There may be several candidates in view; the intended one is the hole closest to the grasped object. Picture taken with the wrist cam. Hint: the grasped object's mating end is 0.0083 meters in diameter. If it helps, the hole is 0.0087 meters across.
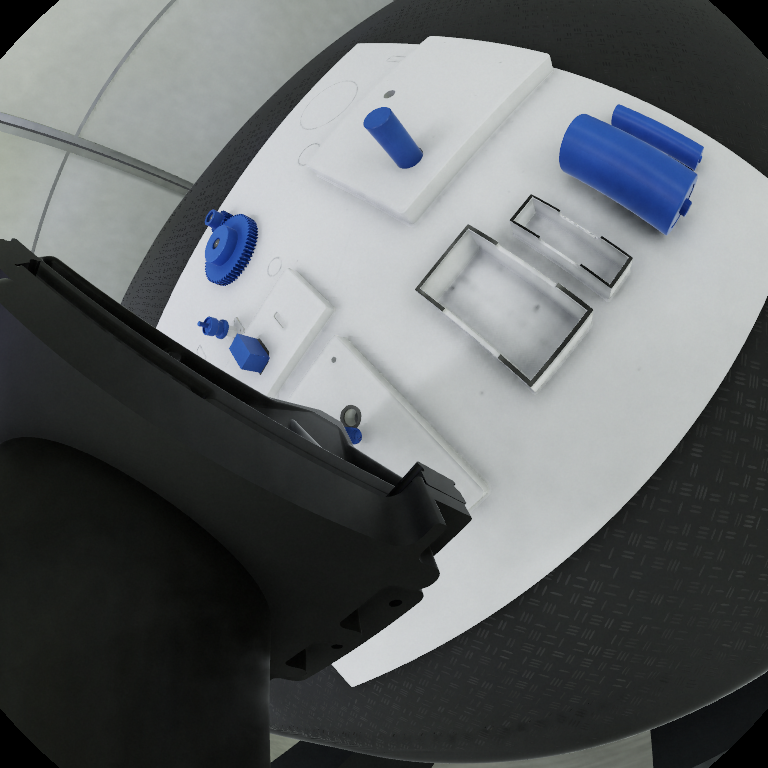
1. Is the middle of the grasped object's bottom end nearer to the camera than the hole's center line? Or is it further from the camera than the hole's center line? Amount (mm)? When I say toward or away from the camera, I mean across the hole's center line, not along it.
Nearer, 4.5 mm
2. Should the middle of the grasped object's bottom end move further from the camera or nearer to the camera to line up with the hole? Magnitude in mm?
Further, 4.5 mm
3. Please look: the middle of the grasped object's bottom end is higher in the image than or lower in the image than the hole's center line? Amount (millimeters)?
Lower, 9.1 mm
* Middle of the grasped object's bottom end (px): x=354, y=436
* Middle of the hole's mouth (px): x=350, y=417
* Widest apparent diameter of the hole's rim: 18 px
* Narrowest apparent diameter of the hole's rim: 14 px
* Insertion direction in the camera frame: [0.49, 0.10, 0.87]
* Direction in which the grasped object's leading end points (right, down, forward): [0.47, 0.15, 0.87]
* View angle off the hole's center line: 35.0°
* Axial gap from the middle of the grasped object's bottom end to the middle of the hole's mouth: 3.1 mm
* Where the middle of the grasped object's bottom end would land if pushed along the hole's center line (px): x=358, y=435
